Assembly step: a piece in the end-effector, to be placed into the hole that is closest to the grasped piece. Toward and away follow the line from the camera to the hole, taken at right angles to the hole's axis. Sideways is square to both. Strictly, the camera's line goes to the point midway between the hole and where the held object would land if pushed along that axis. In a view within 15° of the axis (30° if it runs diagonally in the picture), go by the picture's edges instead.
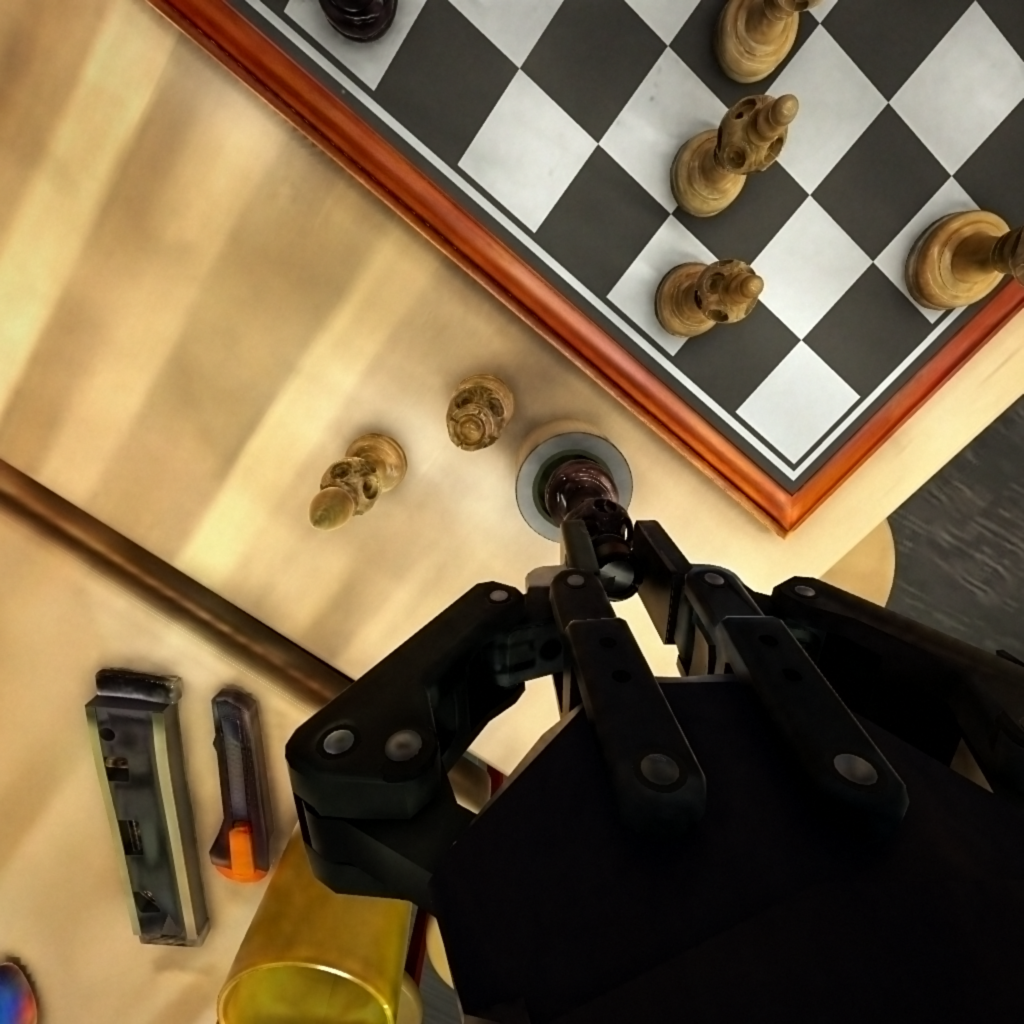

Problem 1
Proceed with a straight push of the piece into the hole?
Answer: No. Shift the piece 2 mm to the left. Then slide it straight in.
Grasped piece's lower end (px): (580, 493)
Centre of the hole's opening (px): (574, 490)
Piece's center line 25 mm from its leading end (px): (589, 513)
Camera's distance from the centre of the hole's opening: 23.0 cm
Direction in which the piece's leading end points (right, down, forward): [-0.02, -0.33, 0.94]
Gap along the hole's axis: 6 mm
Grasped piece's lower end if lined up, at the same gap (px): (575, 494)
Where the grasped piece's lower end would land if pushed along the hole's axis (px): (578, 489)
